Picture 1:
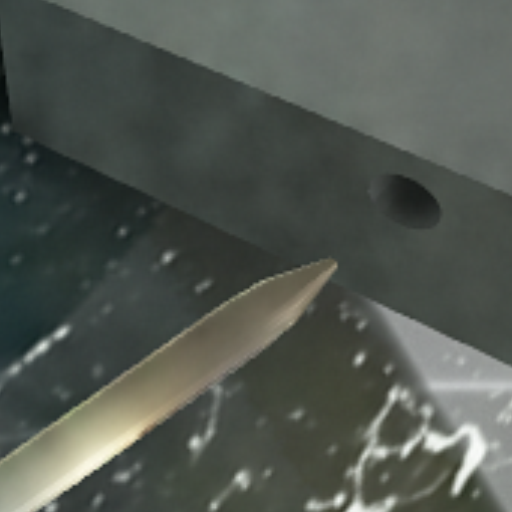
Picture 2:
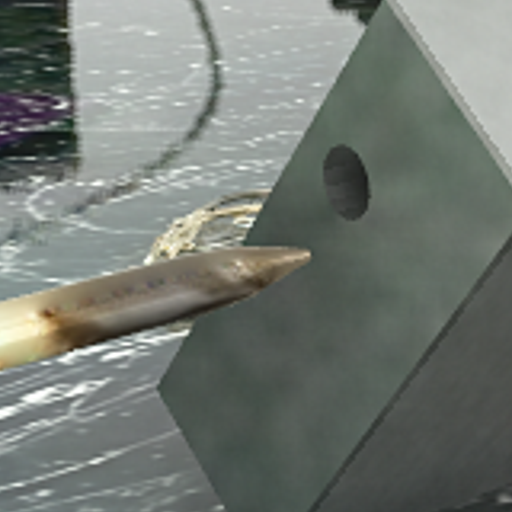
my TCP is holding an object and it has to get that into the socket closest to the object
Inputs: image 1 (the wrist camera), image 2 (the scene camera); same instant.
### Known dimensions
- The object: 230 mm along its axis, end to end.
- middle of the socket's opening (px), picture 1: (404, 201)
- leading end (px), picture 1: (332, 263)
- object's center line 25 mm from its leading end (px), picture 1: (103, 426)
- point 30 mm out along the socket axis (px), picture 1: (176, 459)
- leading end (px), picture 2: (308, 254)
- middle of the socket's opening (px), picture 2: (346, 182)
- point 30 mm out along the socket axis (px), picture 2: (26, 258)
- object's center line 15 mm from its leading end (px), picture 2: (136, 298)
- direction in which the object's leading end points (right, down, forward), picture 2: [0.85, -0.23, 0.47]
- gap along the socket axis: 5 mm
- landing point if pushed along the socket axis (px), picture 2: (359, 241)
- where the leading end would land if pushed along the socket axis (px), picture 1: (371, 220)
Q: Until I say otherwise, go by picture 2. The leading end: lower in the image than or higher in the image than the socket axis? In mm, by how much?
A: lower, 5 mm
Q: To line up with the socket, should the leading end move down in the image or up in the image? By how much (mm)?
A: up, 5 mm
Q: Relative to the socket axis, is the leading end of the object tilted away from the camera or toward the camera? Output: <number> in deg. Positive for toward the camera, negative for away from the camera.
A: 11.8
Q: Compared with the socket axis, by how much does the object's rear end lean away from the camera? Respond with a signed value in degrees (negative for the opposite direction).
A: 11.8
